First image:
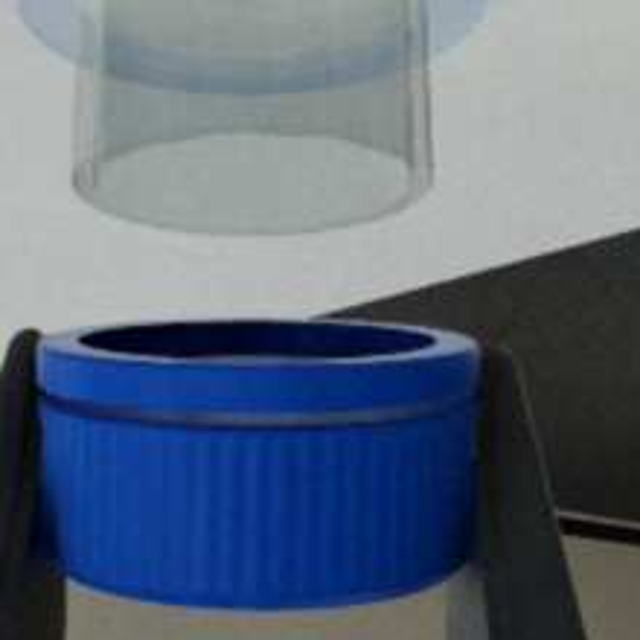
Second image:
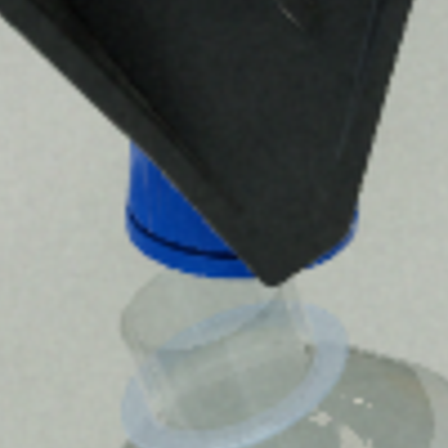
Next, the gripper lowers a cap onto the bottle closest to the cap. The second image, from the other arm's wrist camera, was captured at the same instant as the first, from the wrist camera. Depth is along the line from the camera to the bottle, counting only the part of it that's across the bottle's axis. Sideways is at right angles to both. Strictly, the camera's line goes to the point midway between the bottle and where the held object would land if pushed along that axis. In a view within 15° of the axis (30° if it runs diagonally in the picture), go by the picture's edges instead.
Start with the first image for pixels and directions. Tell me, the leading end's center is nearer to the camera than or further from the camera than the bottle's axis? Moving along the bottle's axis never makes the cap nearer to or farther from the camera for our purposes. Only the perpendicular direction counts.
further
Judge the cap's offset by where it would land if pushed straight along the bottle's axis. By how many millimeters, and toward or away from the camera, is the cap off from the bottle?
8 mm away from the camera.
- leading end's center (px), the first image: (256, 338)
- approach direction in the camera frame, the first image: [0.01, -0.95, 0.31]
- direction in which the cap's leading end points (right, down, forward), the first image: [0.00, -1.00, -0.02]
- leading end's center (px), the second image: (241, 222)
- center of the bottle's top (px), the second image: (204, 299)
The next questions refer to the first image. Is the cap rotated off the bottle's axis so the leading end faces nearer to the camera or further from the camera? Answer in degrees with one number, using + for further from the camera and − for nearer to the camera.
-19
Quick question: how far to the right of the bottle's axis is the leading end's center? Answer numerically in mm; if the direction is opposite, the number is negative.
0
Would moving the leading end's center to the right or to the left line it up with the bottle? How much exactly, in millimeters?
0 mm
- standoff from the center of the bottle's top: 9 mm
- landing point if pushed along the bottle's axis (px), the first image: (255, 219)
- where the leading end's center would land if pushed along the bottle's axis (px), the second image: (260, 275)
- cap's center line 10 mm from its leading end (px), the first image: (256, 483)
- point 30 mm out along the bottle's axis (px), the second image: (136, 107)
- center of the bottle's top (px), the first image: (251, 185)
